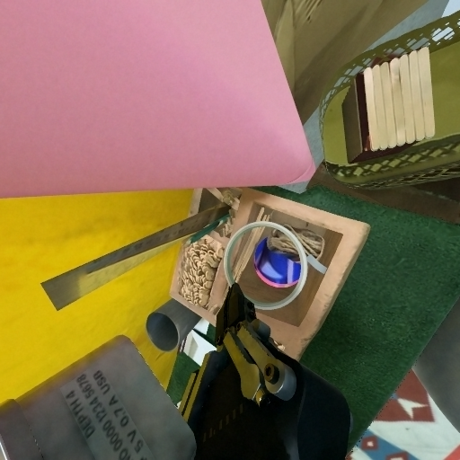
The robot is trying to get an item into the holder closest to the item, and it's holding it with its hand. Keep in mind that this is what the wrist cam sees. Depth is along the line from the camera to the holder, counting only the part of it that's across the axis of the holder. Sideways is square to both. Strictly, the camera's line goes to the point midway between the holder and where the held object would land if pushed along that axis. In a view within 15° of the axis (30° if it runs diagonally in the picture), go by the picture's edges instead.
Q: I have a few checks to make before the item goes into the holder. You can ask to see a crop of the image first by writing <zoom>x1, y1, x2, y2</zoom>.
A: <zoom>180, 140, 430, 390</zoom>
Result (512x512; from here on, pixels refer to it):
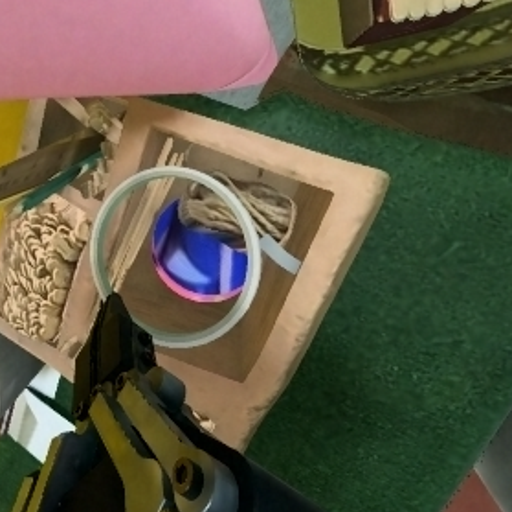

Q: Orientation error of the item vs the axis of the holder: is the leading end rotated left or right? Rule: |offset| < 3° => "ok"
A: right

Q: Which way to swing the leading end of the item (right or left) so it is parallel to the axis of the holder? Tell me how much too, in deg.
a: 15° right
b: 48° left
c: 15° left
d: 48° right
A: c

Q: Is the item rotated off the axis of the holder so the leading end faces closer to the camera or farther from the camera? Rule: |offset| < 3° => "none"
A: farther

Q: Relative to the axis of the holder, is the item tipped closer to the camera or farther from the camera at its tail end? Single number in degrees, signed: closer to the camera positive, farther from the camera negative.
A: 9

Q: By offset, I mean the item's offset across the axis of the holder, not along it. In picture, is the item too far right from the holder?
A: No

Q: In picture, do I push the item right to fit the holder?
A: Yes

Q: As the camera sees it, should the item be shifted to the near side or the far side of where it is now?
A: the far side
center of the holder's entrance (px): [191, 263]
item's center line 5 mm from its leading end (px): [164, 252]
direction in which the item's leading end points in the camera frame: [0.52, 0.14, 0.84]

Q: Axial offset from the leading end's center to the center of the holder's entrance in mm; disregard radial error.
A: Hard to tell at this size: roughly 21 to 42 mm. A closer look would settle it.
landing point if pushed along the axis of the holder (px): [176, 239]
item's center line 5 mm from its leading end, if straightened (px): [166, 255]
